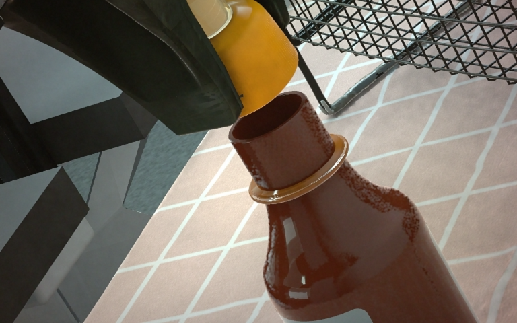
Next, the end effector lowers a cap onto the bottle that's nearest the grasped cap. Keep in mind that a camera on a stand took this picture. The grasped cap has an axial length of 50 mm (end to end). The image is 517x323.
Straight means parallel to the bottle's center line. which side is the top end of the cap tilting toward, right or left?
left
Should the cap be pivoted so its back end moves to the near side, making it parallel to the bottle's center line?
no
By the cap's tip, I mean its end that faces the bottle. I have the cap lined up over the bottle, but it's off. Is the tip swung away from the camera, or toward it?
Away from the camera.
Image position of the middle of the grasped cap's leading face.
[247, 82]
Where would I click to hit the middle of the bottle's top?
[266, 116]
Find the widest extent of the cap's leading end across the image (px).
117 px
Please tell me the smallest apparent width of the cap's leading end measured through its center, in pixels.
57 px
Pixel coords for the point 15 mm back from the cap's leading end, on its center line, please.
[221, 42]
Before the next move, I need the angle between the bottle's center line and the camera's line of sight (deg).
68 degrees
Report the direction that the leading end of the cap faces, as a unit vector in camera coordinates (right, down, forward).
[0.48, 0.71, 0.52]
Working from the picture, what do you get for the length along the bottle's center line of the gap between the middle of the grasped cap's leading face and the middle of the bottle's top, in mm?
11.2 mm
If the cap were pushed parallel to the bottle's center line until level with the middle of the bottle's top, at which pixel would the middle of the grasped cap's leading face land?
[266, 115]
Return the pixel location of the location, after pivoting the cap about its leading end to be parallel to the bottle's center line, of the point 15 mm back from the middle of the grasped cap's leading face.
[221, 38]
